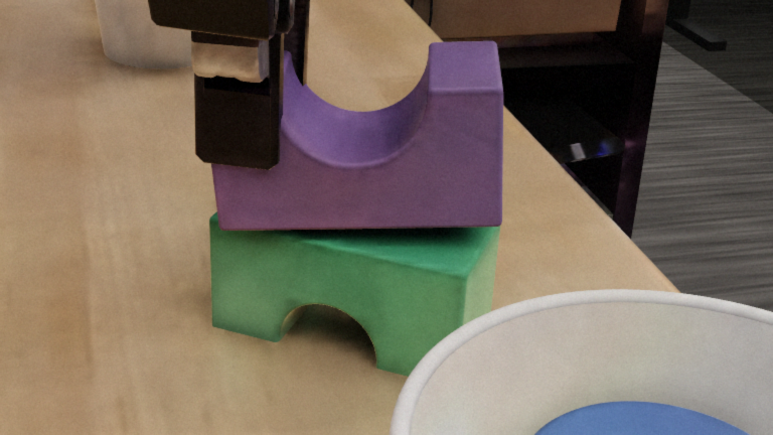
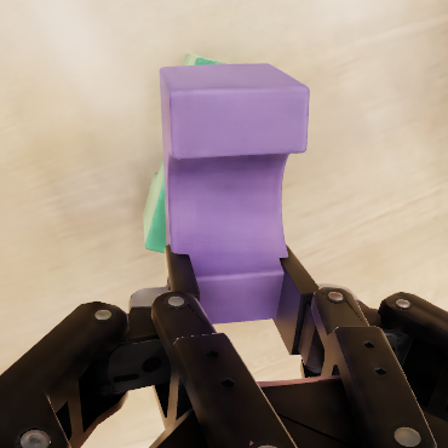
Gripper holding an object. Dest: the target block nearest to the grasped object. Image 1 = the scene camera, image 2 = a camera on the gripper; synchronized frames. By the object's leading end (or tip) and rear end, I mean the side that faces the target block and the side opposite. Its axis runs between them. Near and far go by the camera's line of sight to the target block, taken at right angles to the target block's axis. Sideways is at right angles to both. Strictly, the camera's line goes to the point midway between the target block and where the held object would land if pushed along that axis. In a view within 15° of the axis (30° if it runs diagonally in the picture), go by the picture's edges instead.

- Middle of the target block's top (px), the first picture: (357, 216)
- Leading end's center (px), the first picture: (363, 198)
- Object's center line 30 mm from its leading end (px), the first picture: (358, 97)
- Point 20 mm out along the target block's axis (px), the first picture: (360, 150)
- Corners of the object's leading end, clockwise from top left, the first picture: (241, 171), (496, 167), (502, 228), (218, 232)
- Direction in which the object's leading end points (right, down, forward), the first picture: [0.04, 0.88, 0.46]
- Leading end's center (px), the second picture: (216, 170)
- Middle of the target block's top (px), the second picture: (218, 170)
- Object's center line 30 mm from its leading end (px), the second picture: (233, 206)
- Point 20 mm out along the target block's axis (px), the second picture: (228, 187)
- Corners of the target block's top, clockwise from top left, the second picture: (197, 56), (295, 85), (234, 270), (143, 250)
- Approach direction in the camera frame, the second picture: [0.03, -0.36, 0.93]
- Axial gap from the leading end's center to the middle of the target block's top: 4.9 mm
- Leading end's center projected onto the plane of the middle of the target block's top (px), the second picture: (214, 166)
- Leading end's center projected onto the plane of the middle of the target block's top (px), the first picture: (363, 214)
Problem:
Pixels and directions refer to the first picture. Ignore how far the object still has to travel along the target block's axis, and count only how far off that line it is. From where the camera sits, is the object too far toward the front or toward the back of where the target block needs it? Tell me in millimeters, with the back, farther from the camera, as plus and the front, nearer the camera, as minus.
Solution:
+1.4 mm
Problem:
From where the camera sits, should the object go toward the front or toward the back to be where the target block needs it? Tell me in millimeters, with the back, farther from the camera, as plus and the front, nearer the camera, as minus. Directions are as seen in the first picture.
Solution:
-1.4 mm
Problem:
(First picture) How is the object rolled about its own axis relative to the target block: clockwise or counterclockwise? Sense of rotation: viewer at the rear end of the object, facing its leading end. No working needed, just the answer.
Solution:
Counterclockwise
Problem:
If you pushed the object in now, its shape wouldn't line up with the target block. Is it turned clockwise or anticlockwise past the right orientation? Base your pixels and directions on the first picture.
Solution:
It's turned anticlockwise past it.
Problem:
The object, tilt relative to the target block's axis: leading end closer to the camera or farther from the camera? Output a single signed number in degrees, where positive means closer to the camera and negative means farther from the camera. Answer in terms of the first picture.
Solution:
0
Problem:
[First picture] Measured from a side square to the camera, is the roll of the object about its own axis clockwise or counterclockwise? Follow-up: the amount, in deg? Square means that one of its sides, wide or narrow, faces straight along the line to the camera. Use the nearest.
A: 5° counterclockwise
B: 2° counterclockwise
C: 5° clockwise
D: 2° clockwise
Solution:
C
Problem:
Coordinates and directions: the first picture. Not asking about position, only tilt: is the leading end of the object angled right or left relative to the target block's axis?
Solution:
Right
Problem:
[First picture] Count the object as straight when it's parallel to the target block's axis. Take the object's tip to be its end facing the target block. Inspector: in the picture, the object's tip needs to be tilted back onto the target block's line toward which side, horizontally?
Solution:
Left
